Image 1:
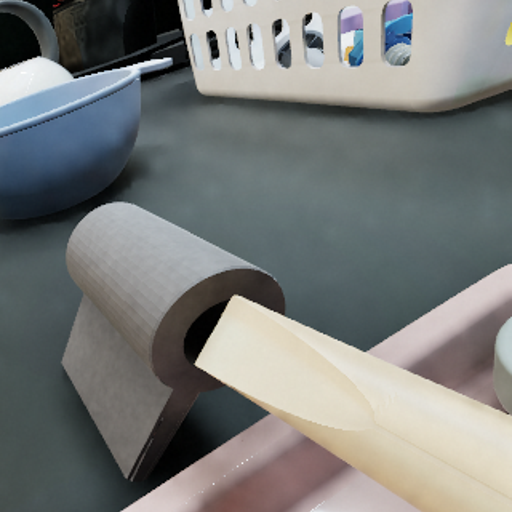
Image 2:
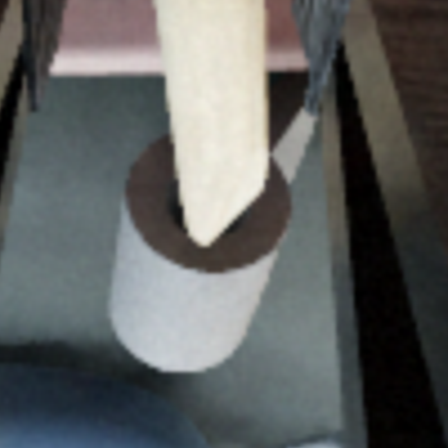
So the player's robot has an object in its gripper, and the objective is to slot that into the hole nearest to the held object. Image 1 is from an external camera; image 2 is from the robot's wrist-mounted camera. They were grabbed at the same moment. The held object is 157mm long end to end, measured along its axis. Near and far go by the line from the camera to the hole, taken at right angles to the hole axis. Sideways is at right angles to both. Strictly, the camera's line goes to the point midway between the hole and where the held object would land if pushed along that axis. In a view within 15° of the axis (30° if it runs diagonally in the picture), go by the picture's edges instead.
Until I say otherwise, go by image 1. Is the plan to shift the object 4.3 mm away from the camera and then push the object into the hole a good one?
Not yet. Swing the object's tail end 8 degrees down in the image and 5 degrees toward the camera, pivoting on its leading end. Then make that move, and push it straight in.

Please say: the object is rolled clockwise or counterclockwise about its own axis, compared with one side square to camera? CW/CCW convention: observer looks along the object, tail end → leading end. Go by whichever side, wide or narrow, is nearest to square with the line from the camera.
Counterclockwise
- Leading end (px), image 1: [218, 331]
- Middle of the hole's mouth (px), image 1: [218, 335]
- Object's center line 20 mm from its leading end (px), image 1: [341, 399]
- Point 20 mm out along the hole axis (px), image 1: [310, 408]
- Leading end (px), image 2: [226, 211]
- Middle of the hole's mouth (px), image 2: [209, 197]
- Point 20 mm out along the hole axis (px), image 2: [226, 134]
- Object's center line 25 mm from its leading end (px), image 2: [219, 130]
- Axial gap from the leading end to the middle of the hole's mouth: 3.3 mm
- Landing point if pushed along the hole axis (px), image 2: [223, 221]
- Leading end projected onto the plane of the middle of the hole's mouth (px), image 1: [206, 322]

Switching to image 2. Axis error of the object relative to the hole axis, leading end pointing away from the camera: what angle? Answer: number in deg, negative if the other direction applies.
3
